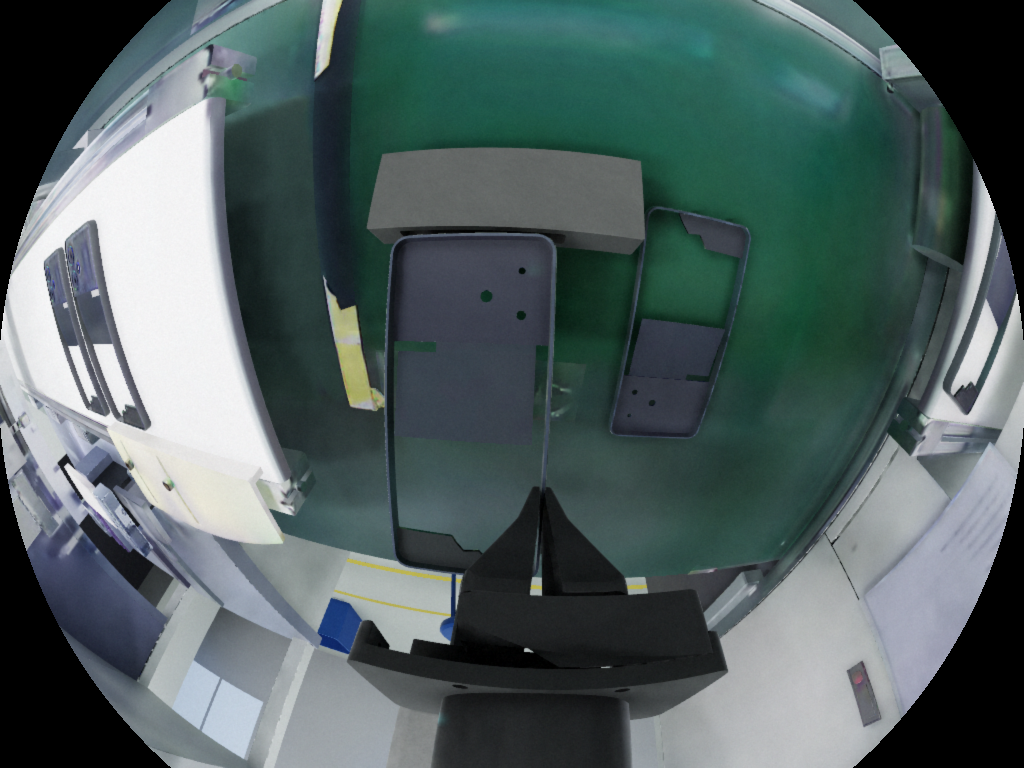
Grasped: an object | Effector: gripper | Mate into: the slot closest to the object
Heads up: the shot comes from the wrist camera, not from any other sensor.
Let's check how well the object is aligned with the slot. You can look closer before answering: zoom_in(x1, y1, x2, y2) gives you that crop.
zoom_in(150, 160, 740, 750)
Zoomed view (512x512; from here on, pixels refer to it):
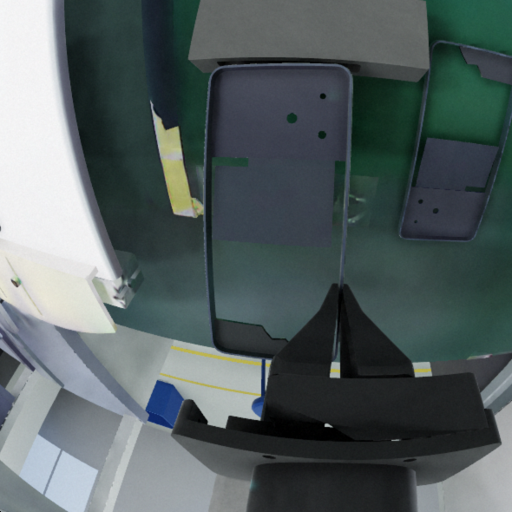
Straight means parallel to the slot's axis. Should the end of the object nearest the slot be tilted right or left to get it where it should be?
right
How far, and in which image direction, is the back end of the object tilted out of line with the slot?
2° to the right
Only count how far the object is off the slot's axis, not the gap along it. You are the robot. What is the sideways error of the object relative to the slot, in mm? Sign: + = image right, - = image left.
-4.1 mm
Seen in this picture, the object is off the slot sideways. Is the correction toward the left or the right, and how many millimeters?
Toward the right, 4.1 mm
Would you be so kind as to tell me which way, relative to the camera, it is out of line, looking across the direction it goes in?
Toward the camera
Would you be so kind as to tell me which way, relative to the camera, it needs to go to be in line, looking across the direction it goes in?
Away from the camera
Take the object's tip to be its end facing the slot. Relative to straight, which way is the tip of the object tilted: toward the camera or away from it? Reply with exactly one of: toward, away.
toward
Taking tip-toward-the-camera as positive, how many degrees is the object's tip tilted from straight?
2 degrees
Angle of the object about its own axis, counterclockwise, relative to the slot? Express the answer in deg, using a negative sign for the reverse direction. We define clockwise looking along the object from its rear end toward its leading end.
1
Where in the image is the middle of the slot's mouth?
(287, 65)
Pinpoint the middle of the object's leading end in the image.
(280, 64)
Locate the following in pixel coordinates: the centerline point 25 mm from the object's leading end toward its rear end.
(277, 110)
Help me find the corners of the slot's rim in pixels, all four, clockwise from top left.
(215, 61), (361, 64), (359, 72), (222, 69)
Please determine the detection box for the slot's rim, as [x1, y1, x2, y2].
[215, 61, 361, 72]
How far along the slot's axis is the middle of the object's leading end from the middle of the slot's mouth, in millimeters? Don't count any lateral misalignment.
4.2 mm
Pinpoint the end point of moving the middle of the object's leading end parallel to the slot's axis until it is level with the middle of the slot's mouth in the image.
(280, 57)
